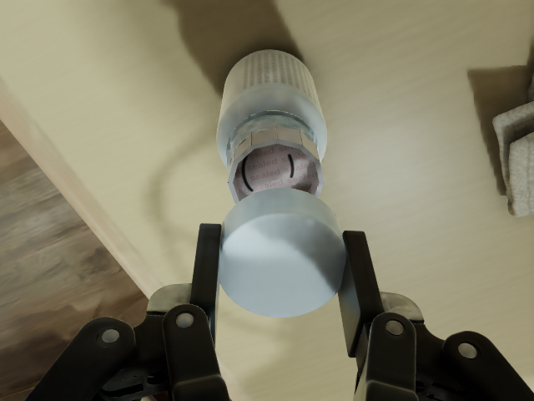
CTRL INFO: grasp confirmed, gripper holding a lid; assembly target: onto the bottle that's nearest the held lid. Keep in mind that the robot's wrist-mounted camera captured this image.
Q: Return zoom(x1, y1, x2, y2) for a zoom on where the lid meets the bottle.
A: zoom(110, 50, 390, 330)
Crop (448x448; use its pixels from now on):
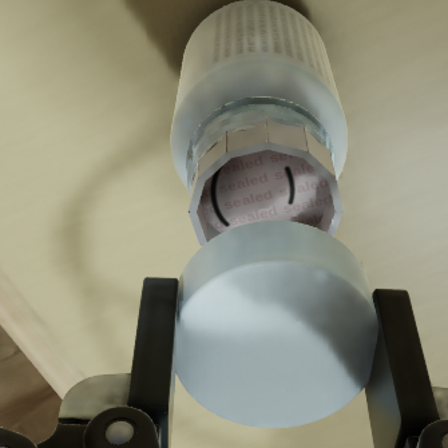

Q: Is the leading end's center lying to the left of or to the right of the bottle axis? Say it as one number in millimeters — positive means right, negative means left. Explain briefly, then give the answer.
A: Leading end at (272, 305), bottle at (266, 212)
Gap along the axis ≈ 26.0 mm
Pushed straight on, it lands at (268, 241)
Its miss has a component of 0.1 px right
Scale that way ≈ 3.99 px/mm
Offset = 0.1 / 3.99 = 0.0 mm
Answer: 0.0

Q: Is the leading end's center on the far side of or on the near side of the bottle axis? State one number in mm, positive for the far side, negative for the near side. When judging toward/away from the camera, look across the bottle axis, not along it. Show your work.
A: Leading end at (272, 305), bottle at (266, 212)
Gap along the axis ≈ 26.0 mm
Pushed straight on, it lands at (268, 241)
Its miss has a component of 29.8 px to the far side
Scale that way ≈ 3.36 px/mm
Offset = 29.8 / 3.36 = 8.9 mm
Answer: 8.9

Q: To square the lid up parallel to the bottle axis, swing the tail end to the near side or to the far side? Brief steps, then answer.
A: If it were straight, the lid would be seen about 38° from end-on
It's seen about 35° from end-on
Its tail end leans 38 - 35 = 3° to the near side, so its leading end points to the far side
Answer: far side

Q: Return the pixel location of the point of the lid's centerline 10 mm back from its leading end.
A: (274, 331)

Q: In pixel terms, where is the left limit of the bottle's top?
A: (189, 217)

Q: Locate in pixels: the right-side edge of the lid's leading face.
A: (370, 298)

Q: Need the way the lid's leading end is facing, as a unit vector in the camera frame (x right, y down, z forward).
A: [-0.02, -0.50, 0.86]
